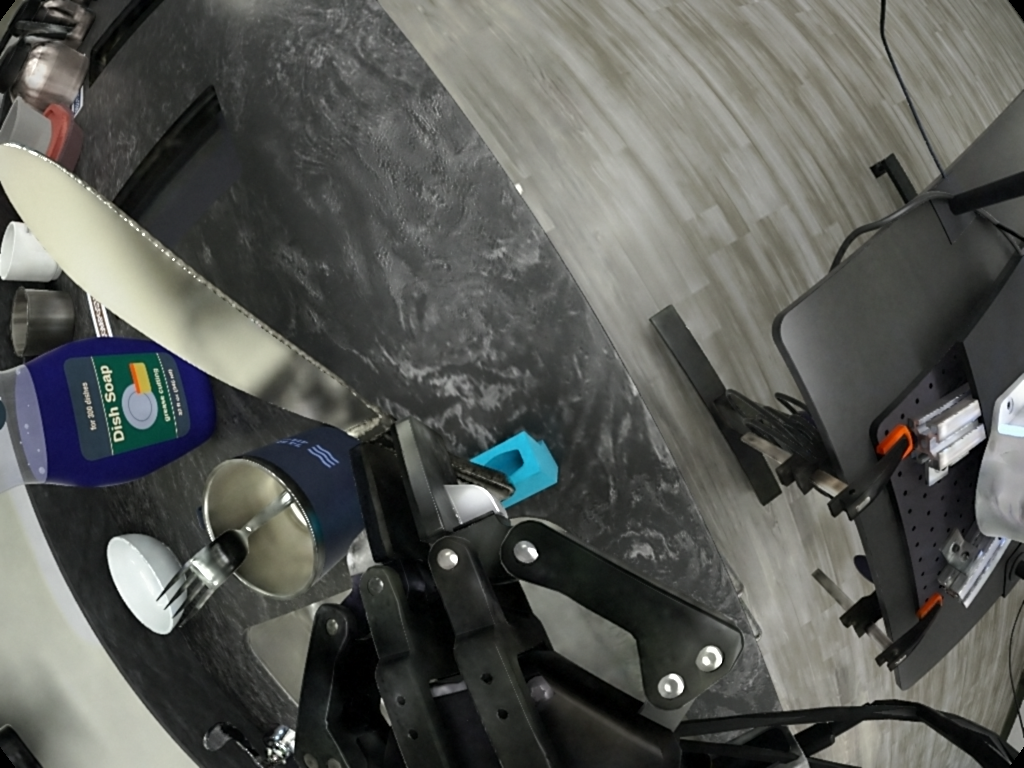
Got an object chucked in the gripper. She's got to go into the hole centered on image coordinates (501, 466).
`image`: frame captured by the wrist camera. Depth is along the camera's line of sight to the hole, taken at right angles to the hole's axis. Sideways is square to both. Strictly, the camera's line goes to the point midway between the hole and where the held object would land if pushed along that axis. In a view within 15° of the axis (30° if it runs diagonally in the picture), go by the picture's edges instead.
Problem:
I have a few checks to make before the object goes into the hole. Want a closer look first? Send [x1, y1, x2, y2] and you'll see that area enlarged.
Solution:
[430, 400, 590, 560]
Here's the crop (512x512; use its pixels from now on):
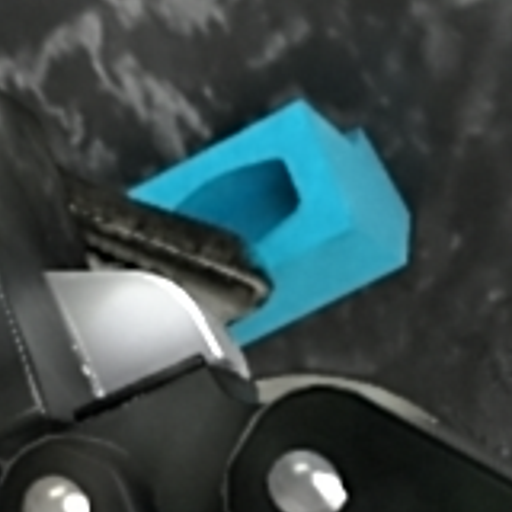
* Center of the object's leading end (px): [235, 303]
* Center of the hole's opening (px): [228, 214]
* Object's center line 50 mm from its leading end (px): [102, 235]
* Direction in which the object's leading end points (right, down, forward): [0.33, 0.40, 0.86]
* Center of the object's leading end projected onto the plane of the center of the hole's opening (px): [265, 317]
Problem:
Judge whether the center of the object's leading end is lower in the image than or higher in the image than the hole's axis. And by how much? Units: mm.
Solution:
Lower, 12.6 mm
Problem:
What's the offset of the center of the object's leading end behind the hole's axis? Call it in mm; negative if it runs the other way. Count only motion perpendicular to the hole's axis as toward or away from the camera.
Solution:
-15.9
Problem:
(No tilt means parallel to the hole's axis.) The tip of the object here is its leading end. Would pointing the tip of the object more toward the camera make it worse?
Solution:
No
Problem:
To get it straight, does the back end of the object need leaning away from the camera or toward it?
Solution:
Away from the camera
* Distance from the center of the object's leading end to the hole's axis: 20.3 mm
